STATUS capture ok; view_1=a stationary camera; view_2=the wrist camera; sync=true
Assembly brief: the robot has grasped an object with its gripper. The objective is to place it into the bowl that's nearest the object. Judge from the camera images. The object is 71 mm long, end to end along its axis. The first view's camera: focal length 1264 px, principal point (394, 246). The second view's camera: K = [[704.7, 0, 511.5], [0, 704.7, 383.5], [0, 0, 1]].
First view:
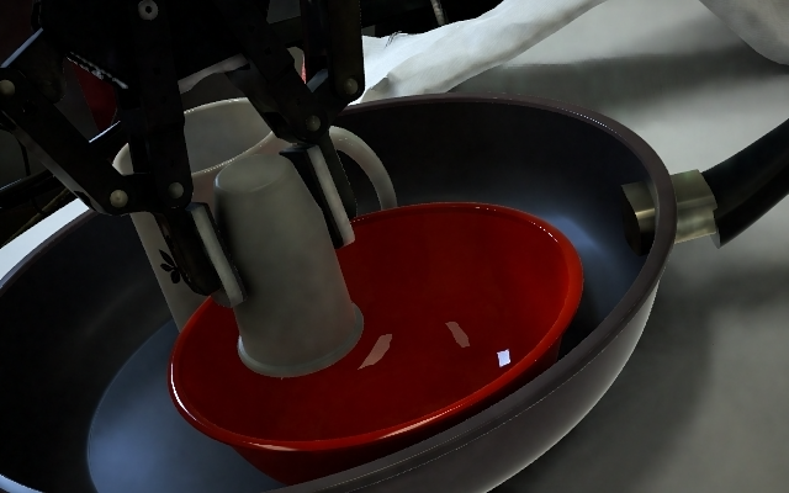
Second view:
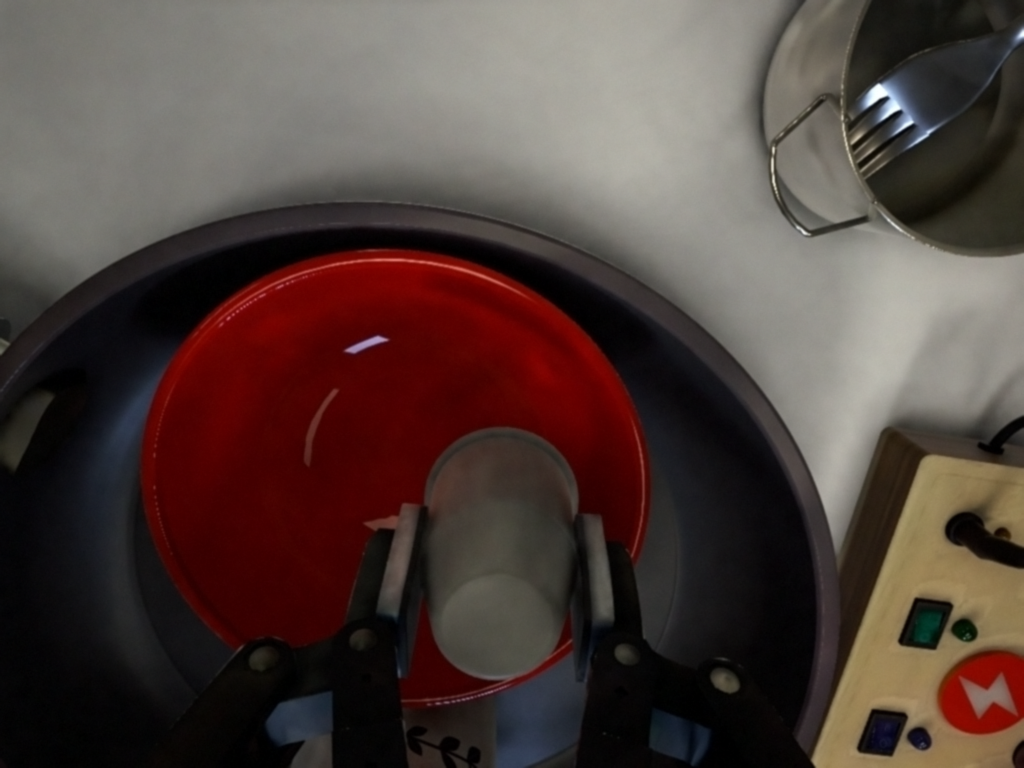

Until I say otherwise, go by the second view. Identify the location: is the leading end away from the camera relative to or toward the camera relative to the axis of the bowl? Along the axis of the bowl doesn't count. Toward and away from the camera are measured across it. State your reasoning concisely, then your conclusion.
The second view: leading end at (501, 498), bowl at (397, 504)
The first view: leading end at (302, 338), bowl at (370, 309)
Let g be the gap along the axis, d the offset away from the second view's camera, and s the offset to the right in the second view
s ≈ 31.7 mm
In the second view it looks -10.2 mm out along the axis: 0.48 g + 0.87 d - 0.13 s = -10.2
In the first view it looks -2.5 mm out along the axis: 0.86 g + 0.49 d - 0.15 s = -2.5
Solving: g = 9.6 mm, d = -12.3 mm
Answer: Toward
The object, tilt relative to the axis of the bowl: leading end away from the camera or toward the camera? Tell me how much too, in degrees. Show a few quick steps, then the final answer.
If it were straight, the object would be seen about 27° from end-on
It's seen about 22° from end-on
Its tail end leans 27 - 22 = 5° toward the camera, so its leading end points away from the camera
Answer: Away, 5°
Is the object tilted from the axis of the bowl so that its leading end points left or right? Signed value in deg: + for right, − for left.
2
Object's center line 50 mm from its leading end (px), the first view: (267, 223)
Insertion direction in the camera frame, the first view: [0.26, 0.84, 0.47]
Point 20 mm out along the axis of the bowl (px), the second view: (388, 536)
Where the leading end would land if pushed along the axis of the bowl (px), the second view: (501, 485)
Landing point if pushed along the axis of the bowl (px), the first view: (309, 359)
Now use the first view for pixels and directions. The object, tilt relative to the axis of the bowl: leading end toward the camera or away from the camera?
Away
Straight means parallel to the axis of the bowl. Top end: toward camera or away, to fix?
away
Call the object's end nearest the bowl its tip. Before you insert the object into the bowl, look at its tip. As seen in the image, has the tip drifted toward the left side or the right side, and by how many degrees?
The left side, 3 degrees
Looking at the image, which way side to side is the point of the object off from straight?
Left
